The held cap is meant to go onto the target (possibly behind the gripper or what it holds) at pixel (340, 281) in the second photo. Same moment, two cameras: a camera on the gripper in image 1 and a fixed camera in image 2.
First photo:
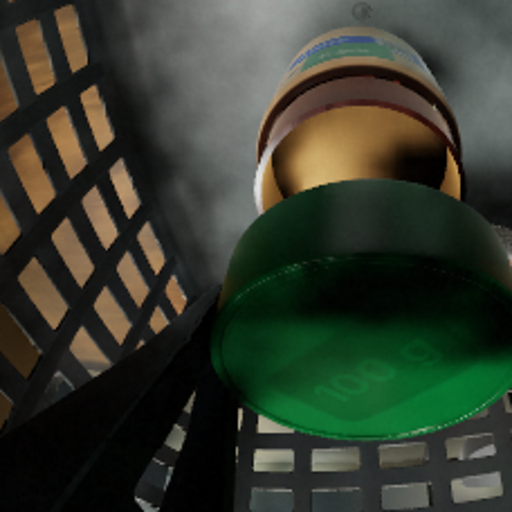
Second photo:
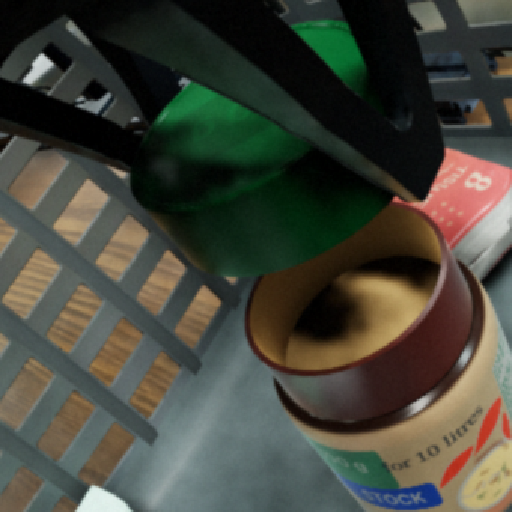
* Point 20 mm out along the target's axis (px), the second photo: [301, 225]
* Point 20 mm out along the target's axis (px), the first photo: [362, 248]
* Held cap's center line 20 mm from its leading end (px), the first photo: [371, 373]
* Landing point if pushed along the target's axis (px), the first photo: [366, 225]
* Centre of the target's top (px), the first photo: [360, 200]
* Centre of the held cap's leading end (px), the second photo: [292, 171]
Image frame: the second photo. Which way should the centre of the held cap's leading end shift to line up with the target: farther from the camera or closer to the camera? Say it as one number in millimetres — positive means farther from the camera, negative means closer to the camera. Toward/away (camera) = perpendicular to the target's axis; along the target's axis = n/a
-5.8
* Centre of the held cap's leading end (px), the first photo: [369, 302]
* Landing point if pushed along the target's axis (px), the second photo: [352, 256]
